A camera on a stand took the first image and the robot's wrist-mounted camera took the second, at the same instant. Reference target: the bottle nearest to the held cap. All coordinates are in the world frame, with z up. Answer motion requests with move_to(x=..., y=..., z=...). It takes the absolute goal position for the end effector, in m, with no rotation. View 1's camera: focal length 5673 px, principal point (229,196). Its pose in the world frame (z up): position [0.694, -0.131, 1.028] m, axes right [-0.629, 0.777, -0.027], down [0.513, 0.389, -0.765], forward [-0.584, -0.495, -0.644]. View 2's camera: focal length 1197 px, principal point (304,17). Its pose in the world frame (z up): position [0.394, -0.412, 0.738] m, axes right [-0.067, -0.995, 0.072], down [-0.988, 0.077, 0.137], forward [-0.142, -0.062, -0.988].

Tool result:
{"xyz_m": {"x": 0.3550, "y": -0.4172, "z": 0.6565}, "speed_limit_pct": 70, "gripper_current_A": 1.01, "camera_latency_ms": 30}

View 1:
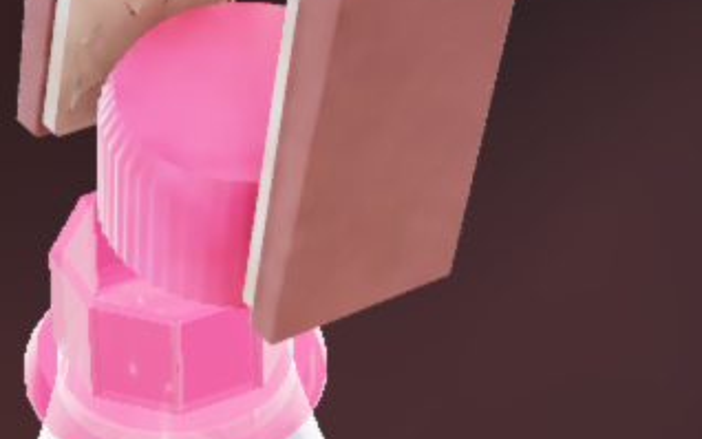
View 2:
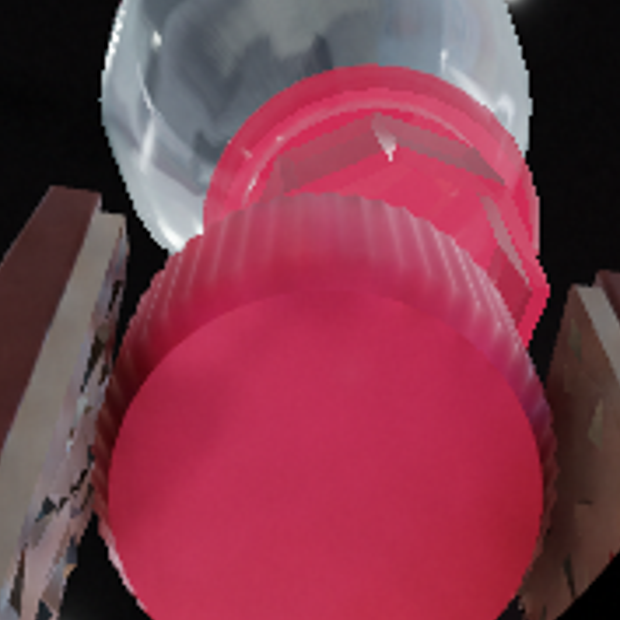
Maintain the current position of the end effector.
move_to(x=0.3550, y=-0.4172, z=0.6565)

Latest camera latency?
30 ms
